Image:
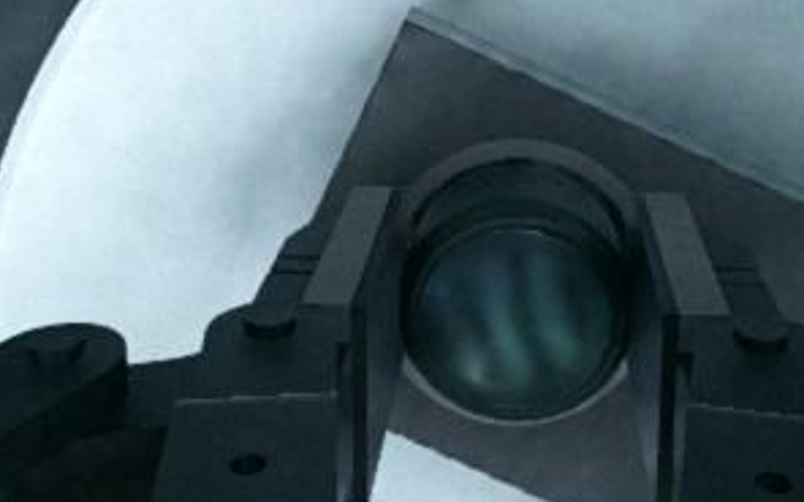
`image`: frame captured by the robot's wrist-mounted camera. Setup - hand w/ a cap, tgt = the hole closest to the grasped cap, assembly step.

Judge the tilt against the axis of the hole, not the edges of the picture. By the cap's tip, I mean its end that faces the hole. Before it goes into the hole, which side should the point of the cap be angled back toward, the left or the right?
It should be angled back toward the left.

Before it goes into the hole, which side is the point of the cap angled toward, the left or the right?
It's angled toward the right.

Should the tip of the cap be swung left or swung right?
It should be swung left.

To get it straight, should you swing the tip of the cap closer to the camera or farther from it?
farther

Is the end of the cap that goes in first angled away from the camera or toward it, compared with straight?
toward

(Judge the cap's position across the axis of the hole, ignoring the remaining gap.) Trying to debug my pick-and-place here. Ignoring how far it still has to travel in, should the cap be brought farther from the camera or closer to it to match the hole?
Farther

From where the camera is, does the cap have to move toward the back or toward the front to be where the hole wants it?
back
